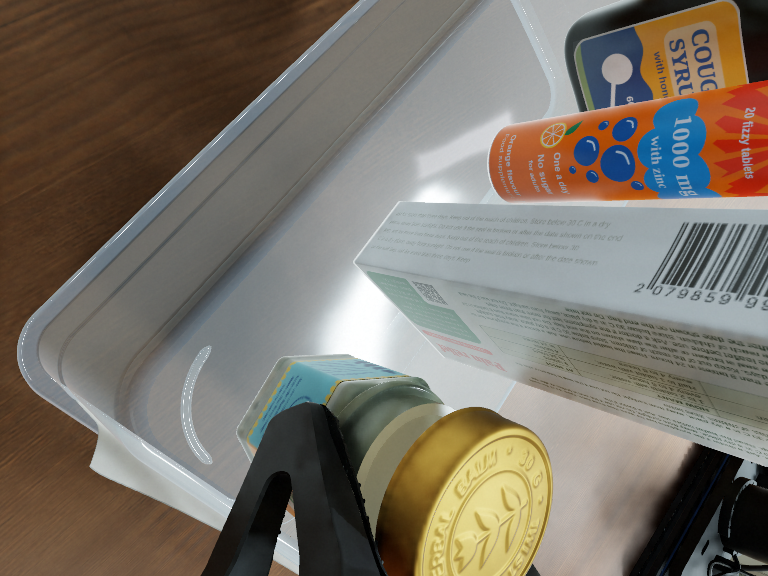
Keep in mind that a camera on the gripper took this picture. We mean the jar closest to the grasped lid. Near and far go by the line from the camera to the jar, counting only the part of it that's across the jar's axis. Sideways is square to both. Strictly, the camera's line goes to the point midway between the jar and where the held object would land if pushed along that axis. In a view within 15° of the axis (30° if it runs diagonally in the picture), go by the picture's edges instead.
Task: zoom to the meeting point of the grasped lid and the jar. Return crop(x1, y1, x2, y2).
crop(240, 246, 570, 576)
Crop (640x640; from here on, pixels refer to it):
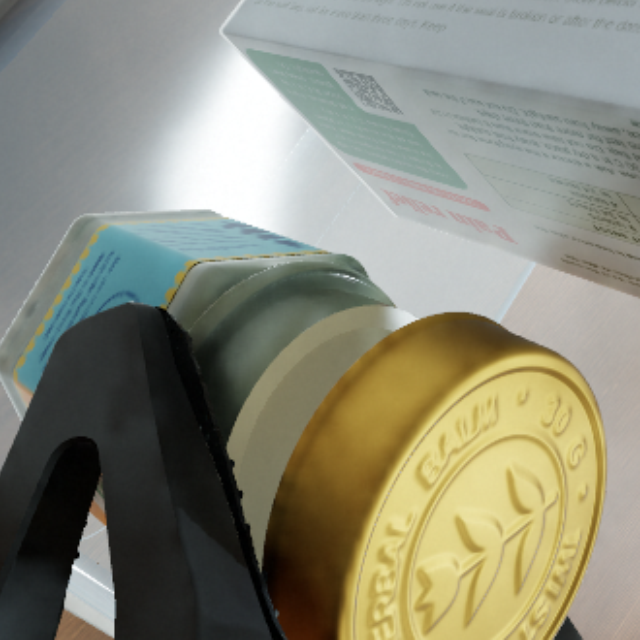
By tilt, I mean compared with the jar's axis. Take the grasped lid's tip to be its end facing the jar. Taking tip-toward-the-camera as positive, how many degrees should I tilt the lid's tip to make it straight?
-3 degrees
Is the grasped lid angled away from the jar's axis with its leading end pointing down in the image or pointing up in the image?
up
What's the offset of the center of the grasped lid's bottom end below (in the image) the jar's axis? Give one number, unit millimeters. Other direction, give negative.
0
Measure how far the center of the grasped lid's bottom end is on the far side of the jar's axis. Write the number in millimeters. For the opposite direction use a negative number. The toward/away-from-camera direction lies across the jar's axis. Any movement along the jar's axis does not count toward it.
0
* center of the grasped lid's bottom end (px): (412, 499)
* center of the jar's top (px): (349, 463)
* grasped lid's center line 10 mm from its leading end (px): (487, 545)
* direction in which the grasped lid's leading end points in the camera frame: [-0.63, -0.15, 0.76]
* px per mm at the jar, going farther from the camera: 6.3
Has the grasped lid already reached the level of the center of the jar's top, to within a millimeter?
no
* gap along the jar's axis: 10 mm
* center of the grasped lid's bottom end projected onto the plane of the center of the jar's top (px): (350, 464)
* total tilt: 4 degrees
